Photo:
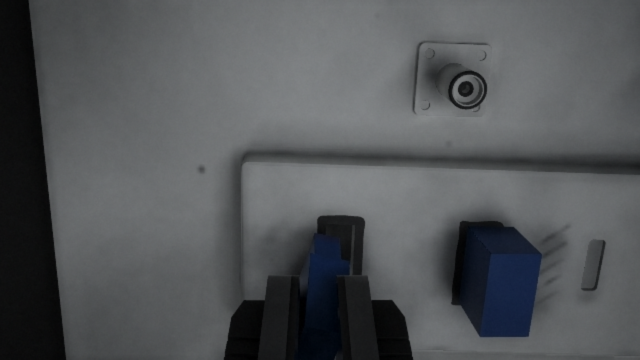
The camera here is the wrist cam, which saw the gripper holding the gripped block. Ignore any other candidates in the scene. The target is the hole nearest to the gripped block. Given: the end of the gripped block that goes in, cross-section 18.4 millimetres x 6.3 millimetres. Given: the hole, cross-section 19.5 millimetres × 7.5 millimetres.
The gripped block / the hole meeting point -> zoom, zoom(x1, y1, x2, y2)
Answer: zoom(210, 120, 450, 360)
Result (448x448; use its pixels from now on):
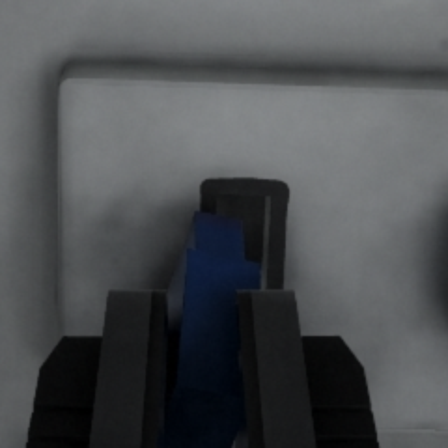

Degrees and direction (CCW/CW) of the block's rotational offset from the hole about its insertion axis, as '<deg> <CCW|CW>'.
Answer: 13 CW

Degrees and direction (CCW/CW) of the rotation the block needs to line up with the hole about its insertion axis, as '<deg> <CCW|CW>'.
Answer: 13 CCW

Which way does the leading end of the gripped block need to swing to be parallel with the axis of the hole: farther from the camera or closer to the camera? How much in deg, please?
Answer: 14 degrees farther

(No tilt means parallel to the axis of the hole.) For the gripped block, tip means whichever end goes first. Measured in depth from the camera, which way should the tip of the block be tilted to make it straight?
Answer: Away from the camera

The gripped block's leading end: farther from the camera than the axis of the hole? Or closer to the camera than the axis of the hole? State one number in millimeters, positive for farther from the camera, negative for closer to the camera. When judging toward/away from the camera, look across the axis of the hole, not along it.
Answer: -0.5

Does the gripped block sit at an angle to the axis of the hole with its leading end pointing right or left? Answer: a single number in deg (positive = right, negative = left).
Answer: 0

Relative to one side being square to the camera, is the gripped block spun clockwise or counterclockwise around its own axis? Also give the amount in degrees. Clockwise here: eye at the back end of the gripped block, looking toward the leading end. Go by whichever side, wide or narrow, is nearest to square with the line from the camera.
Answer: 16 degrees clockwise

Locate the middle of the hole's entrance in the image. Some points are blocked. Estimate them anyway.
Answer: (240, 261)

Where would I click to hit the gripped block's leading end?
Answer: (199, 269)

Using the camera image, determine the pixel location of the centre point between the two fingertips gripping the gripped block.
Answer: (201, 389)

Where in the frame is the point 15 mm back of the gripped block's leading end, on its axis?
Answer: (200, 349)

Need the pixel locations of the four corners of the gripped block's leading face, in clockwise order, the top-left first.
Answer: (195, 210), (242, 220), (204, 324), (159, 315)

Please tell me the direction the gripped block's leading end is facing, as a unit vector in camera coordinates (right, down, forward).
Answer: [-0.01, -0.52, 0.85]

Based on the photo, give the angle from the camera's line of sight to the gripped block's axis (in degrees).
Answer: 39

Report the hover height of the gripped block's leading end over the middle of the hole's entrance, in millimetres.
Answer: 3.0

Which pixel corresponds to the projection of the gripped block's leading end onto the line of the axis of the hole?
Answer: (241, 271)

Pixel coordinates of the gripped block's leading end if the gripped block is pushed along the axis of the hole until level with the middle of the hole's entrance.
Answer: (199, 259)

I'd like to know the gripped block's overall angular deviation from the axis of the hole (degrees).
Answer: 14
